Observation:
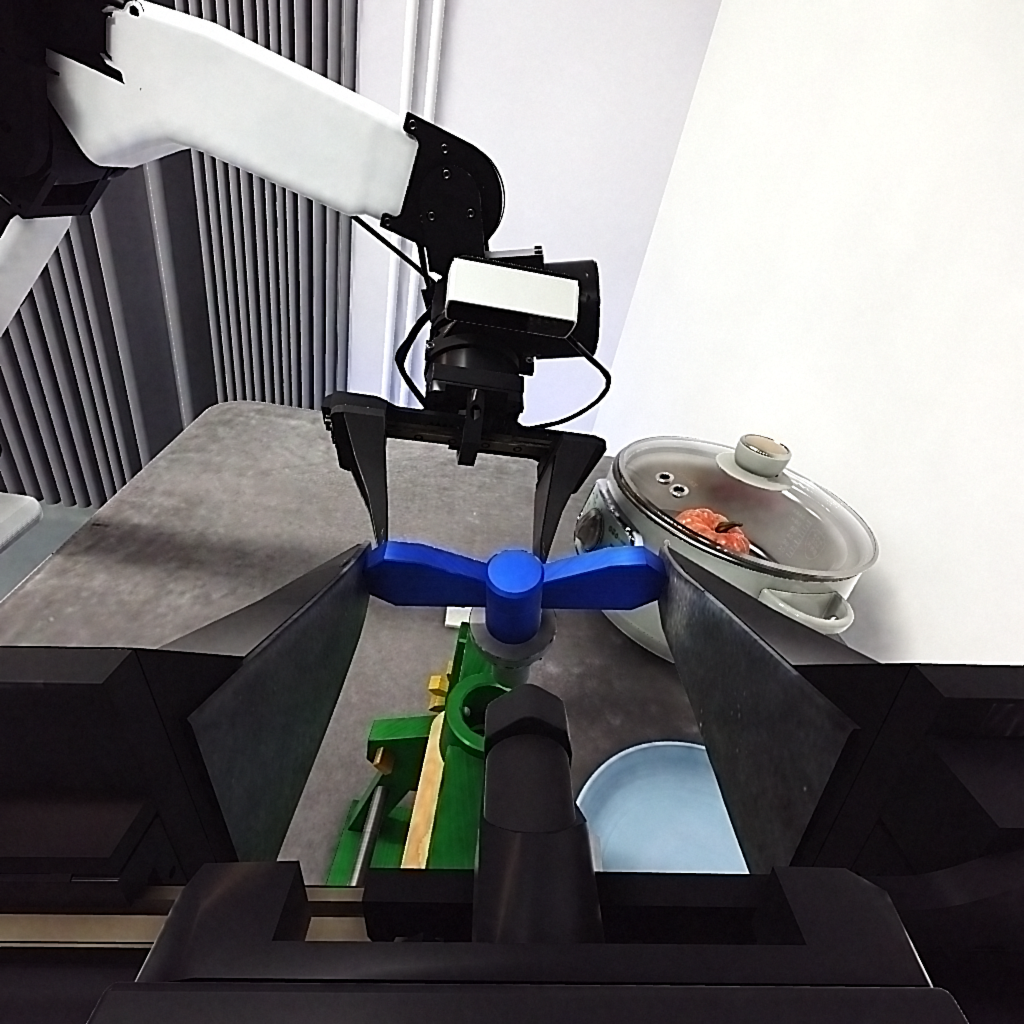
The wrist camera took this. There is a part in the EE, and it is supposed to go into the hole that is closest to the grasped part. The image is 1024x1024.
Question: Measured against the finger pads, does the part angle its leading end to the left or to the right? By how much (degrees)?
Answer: 1° right
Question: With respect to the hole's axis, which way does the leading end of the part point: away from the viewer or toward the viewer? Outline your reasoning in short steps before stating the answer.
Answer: Leading end at (511, 672)
50 mm back along its center line: (514, 576)
If it were straight, that would be at (547, 546)
The difference has a component of 31.2 px toward the viewer
At about 2.34 px/mm, that's 31.2 / 2.34 = 13.3 mm
Its top leans asin(13.3 / 50) = 15° that way, so its leading end points away from the viewer
Final answer: Away
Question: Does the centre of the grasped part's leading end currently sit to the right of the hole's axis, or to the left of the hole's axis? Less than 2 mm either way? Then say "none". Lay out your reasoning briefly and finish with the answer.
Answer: Leading end at (511, 672), hole at (492, 709)
Gap along the axis ≈ 15.2 mm
Pushed straight in, it lands at (502, 703)
Its miss has a component of 8.1 px to the right
Scale that way ≈ 3.07 px/mm
Offset = 8.1 / 3.07 = 2.6 mm
Final answer: Right
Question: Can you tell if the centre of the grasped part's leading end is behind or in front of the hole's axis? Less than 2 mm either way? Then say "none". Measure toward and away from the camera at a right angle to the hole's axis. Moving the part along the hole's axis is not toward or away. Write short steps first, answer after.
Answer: Leading end at (511, 672), hole at (492, 709)
Gap along the axis ≈ 15.2 mm
Pushed straight in, it lands at (502, 703)
Its miss has a component of 8.6 px away from the viewer
Scale that way ≈ 2.56 px/mm
Offset = 8.6 / 2.56 = 3.4 mm
Final answer: Behind
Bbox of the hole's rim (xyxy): [461, 683, 522, 737]
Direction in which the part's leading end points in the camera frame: [-0.02, 0.69, 0.72]
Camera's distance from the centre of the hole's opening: 18.2 cm
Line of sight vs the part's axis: 27°
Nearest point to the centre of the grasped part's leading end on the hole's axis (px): (500, 678)
